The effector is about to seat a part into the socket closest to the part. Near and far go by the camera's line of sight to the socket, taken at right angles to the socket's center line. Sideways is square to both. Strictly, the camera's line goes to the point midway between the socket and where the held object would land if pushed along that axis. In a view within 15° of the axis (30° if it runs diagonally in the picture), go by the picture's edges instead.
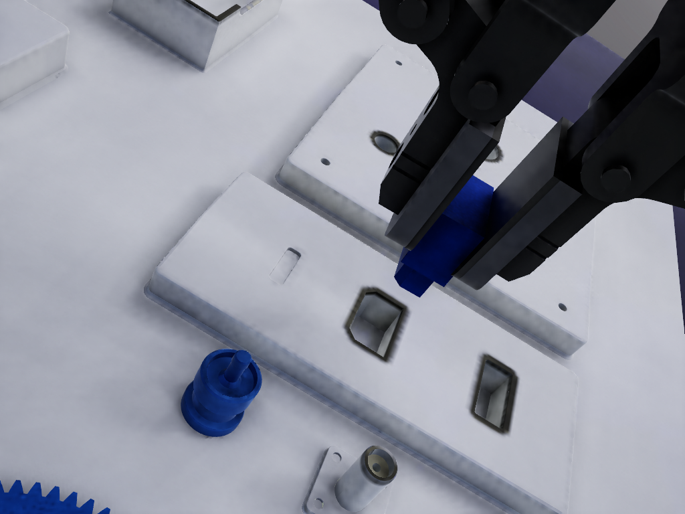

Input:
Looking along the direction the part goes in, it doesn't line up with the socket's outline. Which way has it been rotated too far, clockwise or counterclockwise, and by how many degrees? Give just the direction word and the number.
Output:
counterclockwise 4
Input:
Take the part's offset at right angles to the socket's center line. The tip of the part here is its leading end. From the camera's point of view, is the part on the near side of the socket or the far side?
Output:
The far side.
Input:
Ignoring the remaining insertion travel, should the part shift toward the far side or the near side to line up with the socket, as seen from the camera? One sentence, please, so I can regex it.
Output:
It should shift toward the near side.
